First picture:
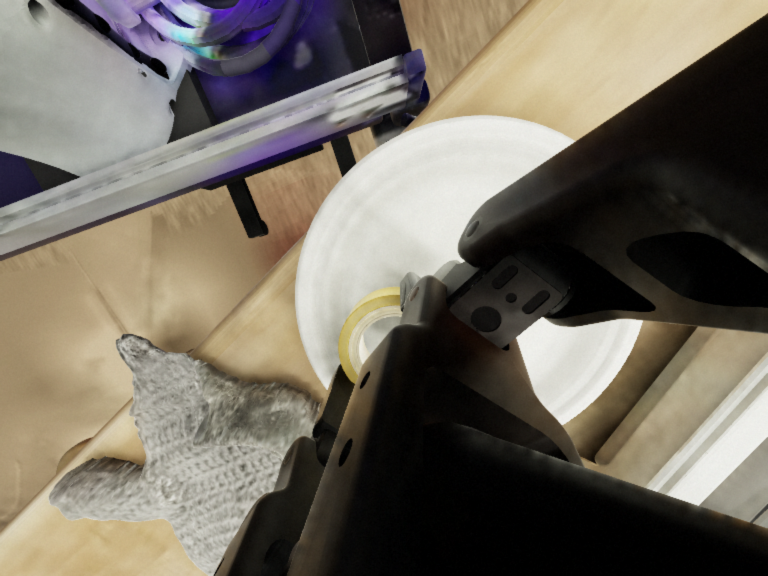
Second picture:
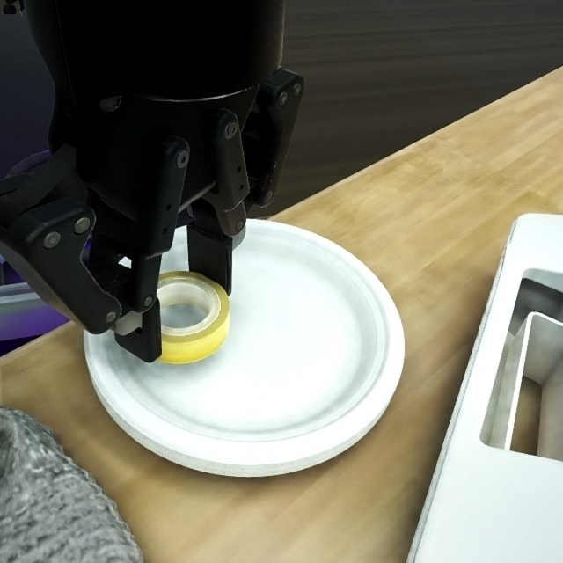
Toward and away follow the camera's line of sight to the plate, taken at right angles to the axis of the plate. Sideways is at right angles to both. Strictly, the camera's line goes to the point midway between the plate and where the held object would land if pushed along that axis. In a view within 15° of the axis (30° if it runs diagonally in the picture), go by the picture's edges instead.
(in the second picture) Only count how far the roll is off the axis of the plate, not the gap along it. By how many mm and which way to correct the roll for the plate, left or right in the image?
32.2 mm right
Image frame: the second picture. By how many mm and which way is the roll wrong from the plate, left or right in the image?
32.2 mm left
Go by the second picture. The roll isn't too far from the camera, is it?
No, it isn't.
